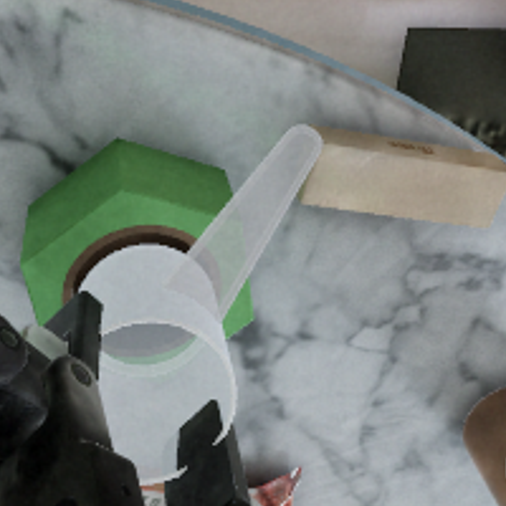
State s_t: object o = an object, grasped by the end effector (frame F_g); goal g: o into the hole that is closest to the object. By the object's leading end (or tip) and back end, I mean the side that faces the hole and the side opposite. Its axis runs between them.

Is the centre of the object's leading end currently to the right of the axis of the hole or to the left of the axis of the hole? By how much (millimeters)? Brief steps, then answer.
Leading end at (145, 308), hole at (142, 294)
Gap along the axis ≈ 7.6 mm
Pushed straight in, it lands at (144, 293)
Its miss has a component of 1.6 px to the right
Scale that way ≈ 3.09 px/mm
Offset = 1.6 / 3.09 = 0.5 mm
=> 0.5 mm right

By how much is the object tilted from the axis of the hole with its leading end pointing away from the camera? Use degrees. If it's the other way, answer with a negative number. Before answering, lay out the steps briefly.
If it were straight, the object would be seen about 40° from end-on
It's seen about 29° from end-on
Its back end leans 40 - 29 = 11° nearer to the camera, so its leading end points further from the camera
=> 11

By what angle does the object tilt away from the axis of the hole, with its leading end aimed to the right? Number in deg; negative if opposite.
2

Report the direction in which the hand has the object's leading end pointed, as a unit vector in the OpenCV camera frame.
[-0.09, -0.23, 0.97]

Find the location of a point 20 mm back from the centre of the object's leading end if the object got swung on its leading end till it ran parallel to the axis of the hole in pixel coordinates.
(150, 354)

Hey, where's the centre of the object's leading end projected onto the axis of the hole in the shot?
(144, 309)

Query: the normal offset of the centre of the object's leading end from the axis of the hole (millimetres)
0.6
